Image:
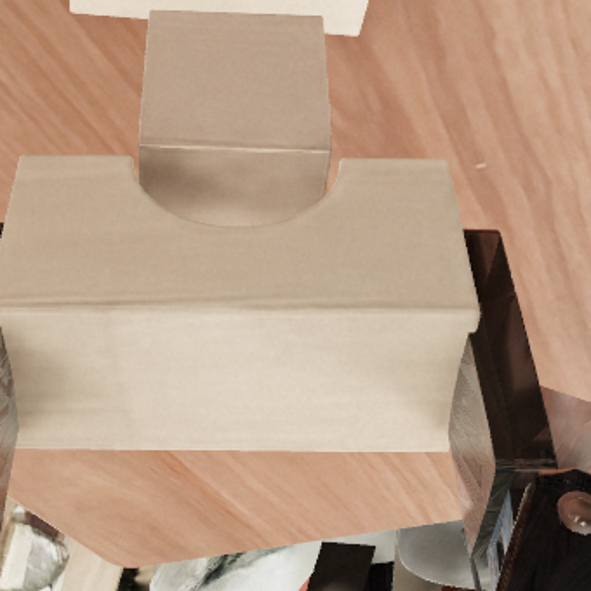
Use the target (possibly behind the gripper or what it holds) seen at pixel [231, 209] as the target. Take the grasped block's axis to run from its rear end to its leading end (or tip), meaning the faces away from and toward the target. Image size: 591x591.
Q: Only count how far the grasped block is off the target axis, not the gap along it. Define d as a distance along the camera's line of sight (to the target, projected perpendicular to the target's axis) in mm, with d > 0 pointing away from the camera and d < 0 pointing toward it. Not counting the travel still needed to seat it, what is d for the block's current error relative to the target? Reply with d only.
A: -4.8
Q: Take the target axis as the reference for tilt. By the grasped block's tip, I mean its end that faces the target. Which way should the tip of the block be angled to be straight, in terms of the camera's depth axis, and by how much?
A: Toward the camera, 11°
